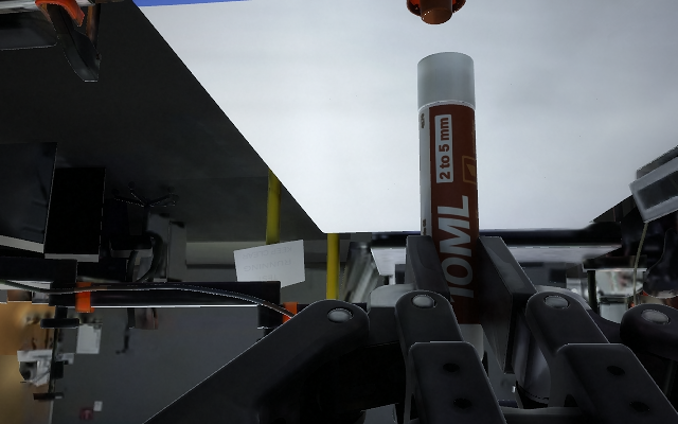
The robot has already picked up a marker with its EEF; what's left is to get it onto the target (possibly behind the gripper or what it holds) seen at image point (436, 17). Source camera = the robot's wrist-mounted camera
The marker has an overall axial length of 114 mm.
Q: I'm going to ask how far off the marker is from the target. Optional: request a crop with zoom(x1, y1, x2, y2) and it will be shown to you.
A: zoom(310, 0, 550, 240)
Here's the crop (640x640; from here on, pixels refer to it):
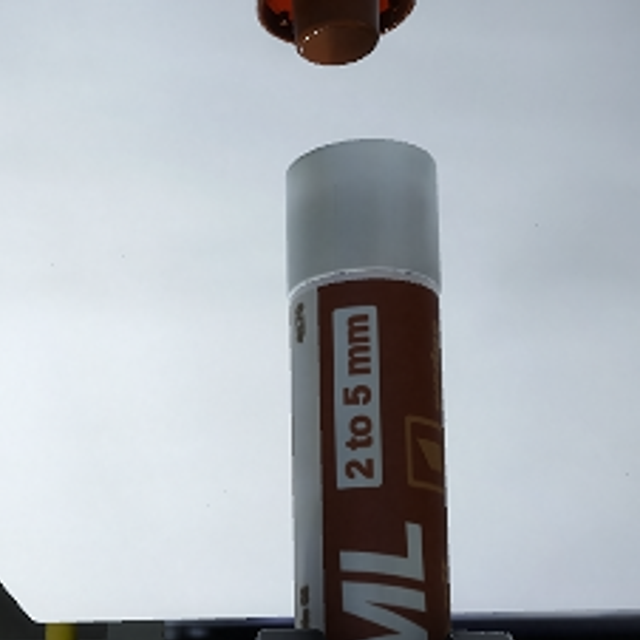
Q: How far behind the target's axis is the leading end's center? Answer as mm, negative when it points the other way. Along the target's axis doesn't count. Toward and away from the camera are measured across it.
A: 3.6
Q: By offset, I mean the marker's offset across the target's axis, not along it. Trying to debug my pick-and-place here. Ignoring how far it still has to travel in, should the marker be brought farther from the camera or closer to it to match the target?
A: Closer
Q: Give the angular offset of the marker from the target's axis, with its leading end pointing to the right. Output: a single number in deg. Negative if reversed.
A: 0.8
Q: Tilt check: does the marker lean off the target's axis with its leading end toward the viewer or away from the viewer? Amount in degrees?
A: toward, 1.0°
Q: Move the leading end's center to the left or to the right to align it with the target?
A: left
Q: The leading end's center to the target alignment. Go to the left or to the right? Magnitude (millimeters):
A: left, 2.1 mm
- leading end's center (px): (360, 171)
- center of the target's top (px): (337, 47)
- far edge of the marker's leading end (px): (361, 202)
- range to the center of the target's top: 19.8 cm
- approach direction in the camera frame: [0.00, -0.98, 0.21]
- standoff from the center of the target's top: 14.5 mm
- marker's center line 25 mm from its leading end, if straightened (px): (368, 370)
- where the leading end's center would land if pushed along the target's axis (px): (355, 61)
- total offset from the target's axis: 4.2 mm
